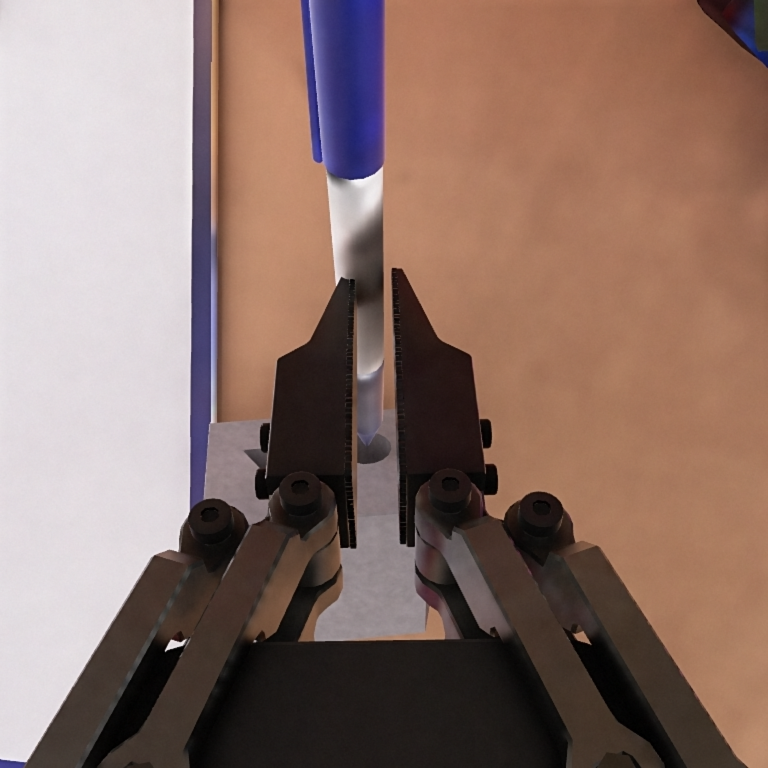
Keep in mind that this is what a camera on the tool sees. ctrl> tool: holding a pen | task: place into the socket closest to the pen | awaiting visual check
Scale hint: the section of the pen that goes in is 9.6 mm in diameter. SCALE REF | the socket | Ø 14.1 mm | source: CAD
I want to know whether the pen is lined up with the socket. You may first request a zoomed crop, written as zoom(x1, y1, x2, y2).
zoom(290, 330, 450, 490)
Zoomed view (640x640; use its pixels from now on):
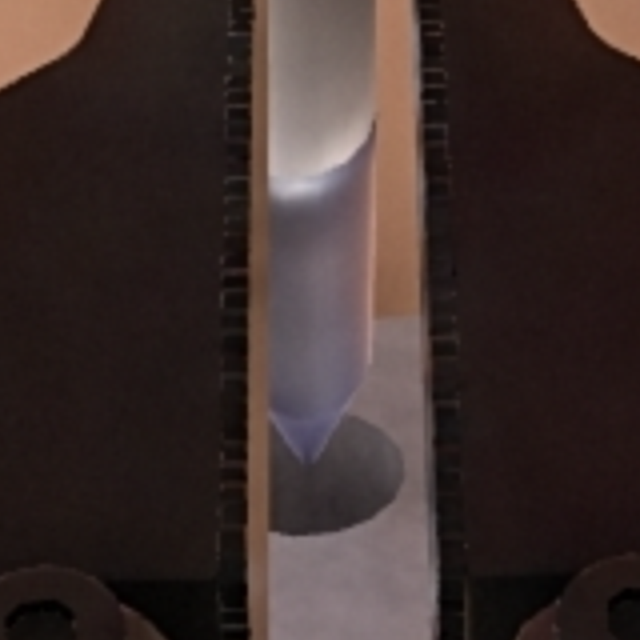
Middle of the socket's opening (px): [304, 471]
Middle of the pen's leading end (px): [308, 454]
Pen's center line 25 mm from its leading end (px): [300, 286]
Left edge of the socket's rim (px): [203, 474]
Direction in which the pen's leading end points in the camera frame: [0.00, 0.49, 0.87]
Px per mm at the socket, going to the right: 14.1
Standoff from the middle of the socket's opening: 1.5 mm
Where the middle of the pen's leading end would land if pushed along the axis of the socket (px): [308, 470]
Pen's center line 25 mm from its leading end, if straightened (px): [298, 161]
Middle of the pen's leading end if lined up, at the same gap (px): [304, 454]

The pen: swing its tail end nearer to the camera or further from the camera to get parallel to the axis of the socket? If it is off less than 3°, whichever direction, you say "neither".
Further

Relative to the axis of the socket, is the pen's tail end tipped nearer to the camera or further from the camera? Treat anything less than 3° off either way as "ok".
Nearer

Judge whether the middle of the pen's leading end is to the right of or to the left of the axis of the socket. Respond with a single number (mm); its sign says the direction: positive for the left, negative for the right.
-0.3
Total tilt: 26°
